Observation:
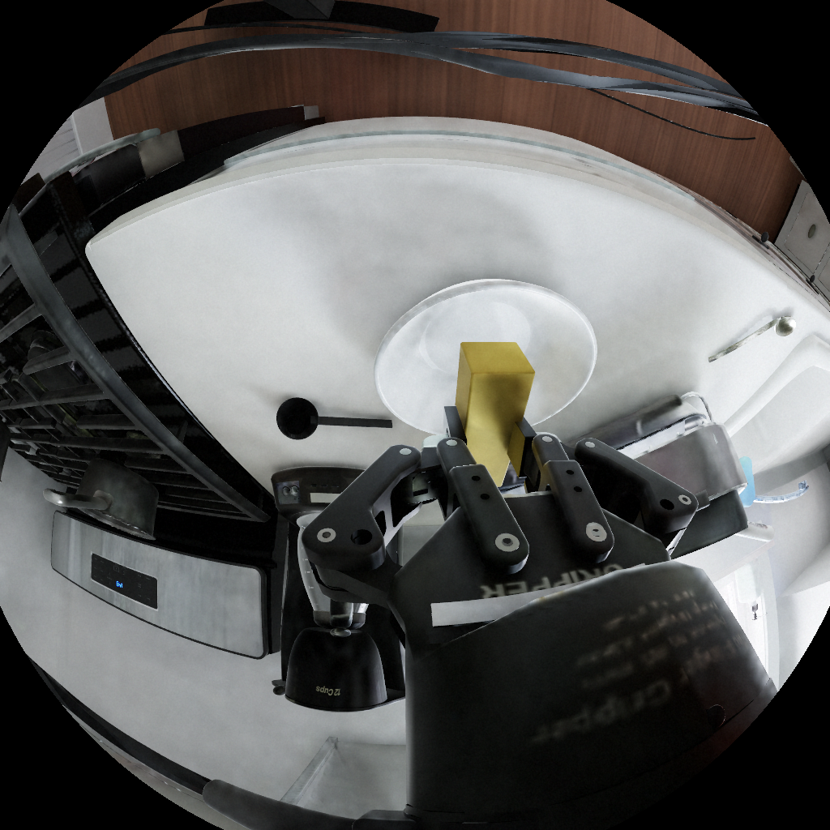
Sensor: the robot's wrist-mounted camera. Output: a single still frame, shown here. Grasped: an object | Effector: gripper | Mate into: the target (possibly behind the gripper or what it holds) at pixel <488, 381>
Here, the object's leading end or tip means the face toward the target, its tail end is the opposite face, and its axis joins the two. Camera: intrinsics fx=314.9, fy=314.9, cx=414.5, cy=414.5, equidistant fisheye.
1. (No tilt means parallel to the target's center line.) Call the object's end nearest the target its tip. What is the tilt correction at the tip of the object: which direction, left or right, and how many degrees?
Right, 4°
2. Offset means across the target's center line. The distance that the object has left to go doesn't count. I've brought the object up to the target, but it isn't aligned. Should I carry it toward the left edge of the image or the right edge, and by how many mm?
The right edge, 8 mm
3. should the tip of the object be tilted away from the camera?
no
